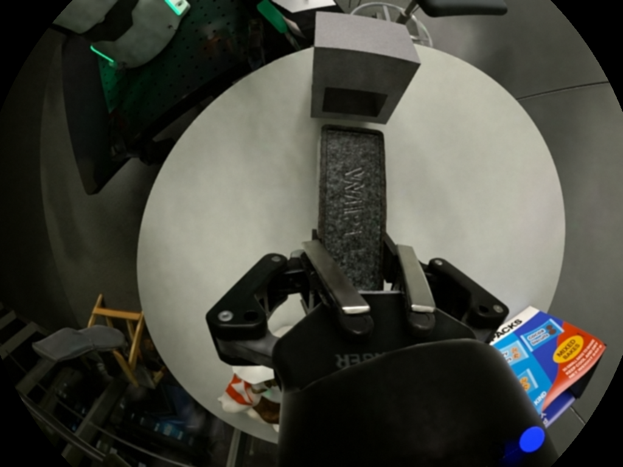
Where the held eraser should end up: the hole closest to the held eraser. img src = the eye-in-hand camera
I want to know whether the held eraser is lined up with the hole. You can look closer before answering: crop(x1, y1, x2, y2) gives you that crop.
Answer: crop(160, 50, 500, 390)
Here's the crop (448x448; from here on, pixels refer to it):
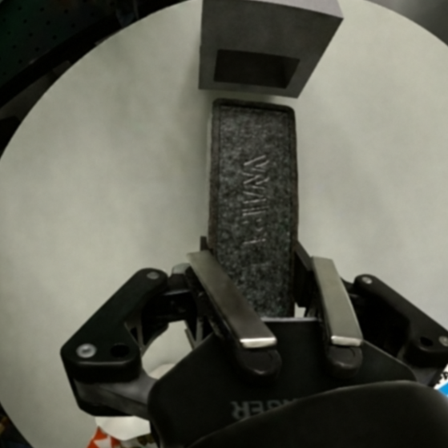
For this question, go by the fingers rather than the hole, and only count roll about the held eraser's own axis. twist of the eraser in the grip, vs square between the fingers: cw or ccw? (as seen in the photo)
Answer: cw
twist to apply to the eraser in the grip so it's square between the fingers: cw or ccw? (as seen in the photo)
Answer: ccw
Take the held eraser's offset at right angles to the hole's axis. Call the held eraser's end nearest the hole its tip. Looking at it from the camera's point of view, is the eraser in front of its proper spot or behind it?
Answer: behind
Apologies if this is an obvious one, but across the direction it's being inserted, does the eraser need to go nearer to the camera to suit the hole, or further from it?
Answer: nearer
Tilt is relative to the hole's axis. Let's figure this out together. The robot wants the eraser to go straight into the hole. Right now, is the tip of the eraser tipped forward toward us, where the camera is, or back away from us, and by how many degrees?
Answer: Forward toward us, 5 degrees.
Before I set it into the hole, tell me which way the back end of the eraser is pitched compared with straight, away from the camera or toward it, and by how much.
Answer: Away from the camera by 5°
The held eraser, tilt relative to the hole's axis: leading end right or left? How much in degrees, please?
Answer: 1° right
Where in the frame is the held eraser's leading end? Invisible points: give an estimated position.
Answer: (249, 111)
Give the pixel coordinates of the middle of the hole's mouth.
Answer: (255, 69)
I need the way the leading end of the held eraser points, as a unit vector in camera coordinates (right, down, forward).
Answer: [0.03, -1.00, 0.04]
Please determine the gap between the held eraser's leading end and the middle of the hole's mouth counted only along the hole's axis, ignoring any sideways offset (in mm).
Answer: 27
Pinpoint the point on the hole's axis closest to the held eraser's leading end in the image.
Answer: (257, 104)
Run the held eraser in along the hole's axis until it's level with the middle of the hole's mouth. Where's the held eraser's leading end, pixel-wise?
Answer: (247, 77)
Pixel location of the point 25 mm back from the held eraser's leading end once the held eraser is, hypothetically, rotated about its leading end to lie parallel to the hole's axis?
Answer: (250, 147)
